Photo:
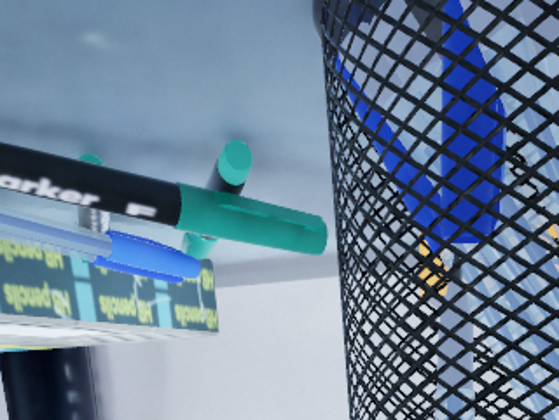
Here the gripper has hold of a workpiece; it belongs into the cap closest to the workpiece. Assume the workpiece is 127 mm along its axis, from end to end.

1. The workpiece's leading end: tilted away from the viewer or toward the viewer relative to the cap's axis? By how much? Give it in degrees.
Away, 12°
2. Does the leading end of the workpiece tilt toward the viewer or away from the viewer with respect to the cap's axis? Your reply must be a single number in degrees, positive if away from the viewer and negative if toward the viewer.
12
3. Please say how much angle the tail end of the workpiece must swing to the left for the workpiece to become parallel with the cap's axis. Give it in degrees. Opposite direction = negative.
-1
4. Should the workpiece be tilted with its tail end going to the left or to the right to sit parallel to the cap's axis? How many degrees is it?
Right, 1°
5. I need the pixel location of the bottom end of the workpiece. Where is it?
[457, 248]
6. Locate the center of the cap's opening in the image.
[467, 239]
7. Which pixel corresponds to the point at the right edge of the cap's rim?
[488, 238]
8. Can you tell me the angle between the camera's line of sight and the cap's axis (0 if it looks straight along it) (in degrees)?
81°
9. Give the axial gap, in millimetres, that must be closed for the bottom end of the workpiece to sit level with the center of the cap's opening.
1.4 mm
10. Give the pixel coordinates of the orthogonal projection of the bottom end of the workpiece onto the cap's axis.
[467, 248]
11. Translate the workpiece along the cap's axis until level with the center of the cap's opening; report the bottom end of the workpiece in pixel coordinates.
[457, 239]
